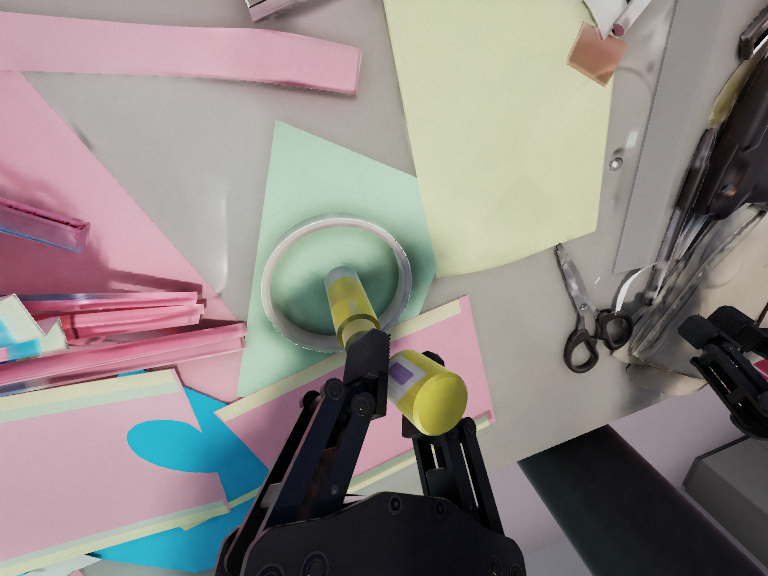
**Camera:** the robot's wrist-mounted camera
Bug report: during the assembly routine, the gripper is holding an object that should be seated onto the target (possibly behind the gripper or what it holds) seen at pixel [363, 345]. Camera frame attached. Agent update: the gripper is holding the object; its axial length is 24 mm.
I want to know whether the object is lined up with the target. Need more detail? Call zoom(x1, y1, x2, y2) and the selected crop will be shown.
zoom(300, 240, 510, 450)
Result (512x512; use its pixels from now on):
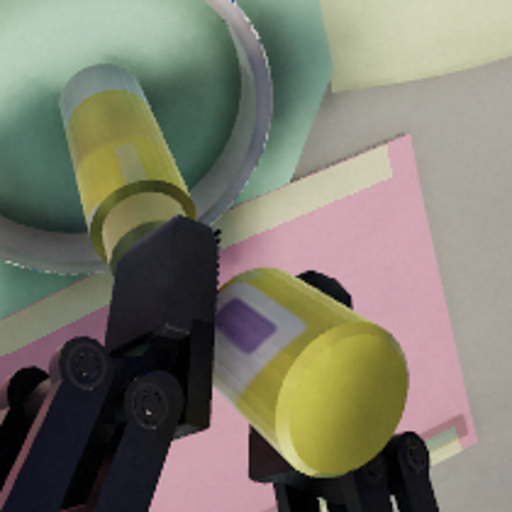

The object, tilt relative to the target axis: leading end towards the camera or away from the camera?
Away

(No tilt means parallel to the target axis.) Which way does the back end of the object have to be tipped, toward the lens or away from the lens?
Away from the lens

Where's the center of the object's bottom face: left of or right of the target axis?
Right

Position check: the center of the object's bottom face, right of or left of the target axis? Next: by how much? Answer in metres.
0.0110 m right

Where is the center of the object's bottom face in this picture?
(256, 332)

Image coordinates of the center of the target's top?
(154, 258)

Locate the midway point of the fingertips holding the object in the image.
(238, 250)

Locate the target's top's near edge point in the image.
(140, 224)

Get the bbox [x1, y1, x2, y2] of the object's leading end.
[195, 267, 312, 396]

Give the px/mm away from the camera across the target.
4.4

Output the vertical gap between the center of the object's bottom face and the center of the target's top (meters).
0.0255

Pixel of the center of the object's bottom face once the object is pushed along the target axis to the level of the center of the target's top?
(211, 235)
